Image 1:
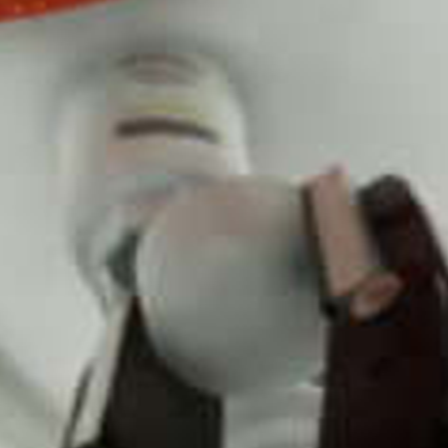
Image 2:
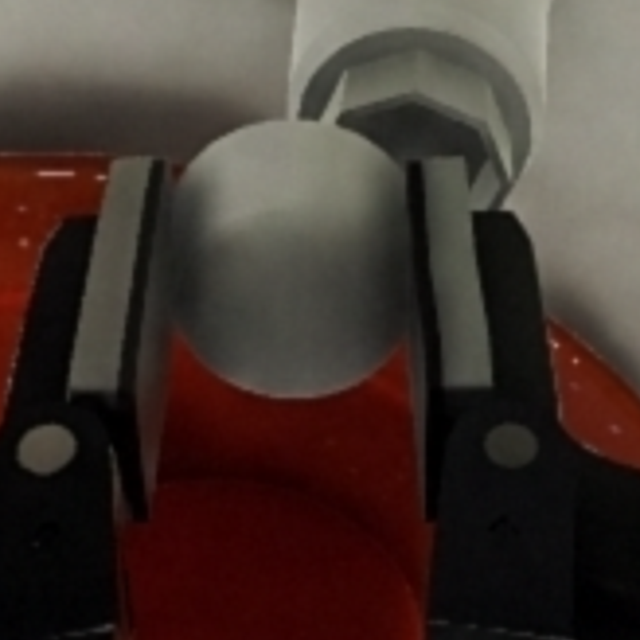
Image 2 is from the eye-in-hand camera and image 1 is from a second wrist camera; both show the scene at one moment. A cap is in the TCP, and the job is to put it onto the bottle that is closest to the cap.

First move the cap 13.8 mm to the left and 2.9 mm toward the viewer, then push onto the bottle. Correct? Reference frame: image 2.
No. That move goes the wrong way. Tilt the cap's back end 5° to the left and 3° away from the viewer, pivoting on its leading end. Move the cap 13.8 mm to the right and 2.9 mm toward the viewer. Then slide it straight on.
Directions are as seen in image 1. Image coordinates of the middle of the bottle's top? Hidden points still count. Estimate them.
(169, 283)
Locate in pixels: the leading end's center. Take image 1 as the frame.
(242, 267)
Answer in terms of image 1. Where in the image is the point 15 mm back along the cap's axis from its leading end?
(254, 332)
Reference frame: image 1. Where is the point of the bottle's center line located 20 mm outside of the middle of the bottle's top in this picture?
(179, 357)
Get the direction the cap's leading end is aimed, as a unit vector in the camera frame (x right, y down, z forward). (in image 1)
[-0.15, -0.38, 0.91]
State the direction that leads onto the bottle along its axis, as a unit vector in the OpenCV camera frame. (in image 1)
[-0.20, -0.30, 0.93]
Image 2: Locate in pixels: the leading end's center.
(294, 232)
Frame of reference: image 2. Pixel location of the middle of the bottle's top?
(410, 179)
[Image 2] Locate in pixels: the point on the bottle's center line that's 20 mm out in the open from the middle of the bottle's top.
(403, 275)
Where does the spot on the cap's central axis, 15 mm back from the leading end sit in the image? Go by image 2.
(291, 306)
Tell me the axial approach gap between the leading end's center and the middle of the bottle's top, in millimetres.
10.9 mm
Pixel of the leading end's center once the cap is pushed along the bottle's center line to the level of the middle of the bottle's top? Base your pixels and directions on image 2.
(303, 183)
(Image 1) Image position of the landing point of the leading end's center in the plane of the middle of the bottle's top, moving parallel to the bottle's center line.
(232, 232)
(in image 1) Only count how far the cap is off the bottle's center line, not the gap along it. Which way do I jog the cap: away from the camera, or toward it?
away
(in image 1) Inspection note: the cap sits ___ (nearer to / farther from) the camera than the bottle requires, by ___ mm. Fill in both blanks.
Nearer to, 7.5 mm
